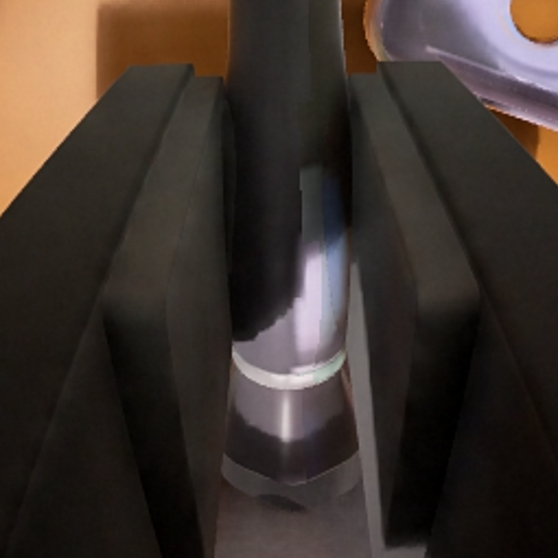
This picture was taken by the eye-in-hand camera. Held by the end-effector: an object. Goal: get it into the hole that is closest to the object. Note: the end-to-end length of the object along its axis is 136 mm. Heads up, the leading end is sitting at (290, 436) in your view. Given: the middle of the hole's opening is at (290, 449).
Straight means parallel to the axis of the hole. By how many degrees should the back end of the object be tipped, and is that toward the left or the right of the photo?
8°, toward the right.
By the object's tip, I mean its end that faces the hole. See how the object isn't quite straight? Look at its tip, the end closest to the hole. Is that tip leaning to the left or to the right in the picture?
Right
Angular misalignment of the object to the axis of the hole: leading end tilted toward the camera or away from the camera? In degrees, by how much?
Toward, 1°
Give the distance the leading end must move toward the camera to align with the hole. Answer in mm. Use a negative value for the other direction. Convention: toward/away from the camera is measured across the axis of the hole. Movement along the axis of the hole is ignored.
-1
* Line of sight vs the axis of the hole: 38°
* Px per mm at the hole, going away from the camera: 5.8
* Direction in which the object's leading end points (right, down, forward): [0.02, 0.91, 0.41]
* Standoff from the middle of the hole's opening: 4 mm
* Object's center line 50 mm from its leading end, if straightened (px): (358, 50)
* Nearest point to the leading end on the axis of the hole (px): (293, 433)
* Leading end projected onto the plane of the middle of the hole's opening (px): (287, 452)
